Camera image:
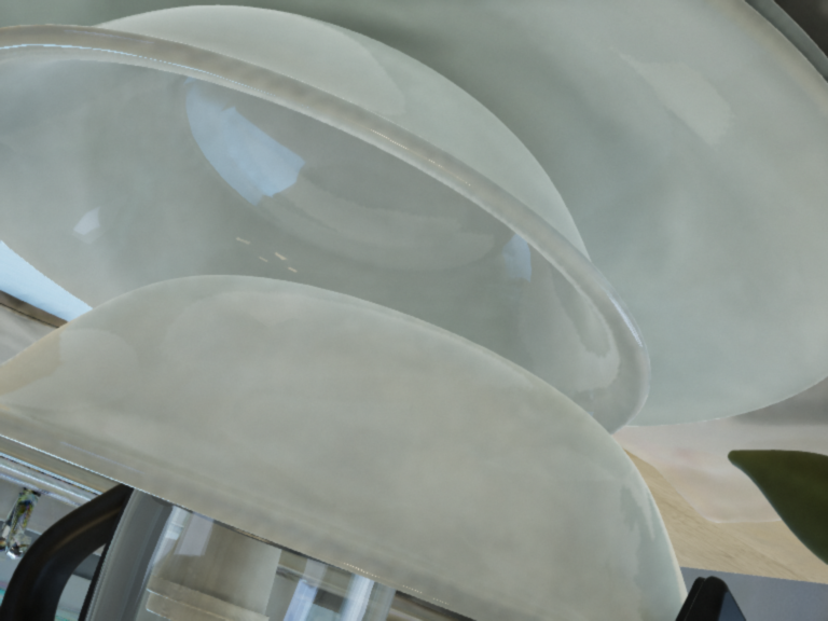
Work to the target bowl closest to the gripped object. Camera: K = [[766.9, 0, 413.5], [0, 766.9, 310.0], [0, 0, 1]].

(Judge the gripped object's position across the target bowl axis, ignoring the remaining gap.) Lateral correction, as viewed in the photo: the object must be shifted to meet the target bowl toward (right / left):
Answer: Left

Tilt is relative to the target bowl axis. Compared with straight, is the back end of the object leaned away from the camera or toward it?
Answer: Away from the camera

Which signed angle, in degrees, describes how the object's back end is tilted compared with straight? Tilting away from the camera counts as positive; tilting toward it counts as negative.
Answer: +4.6°
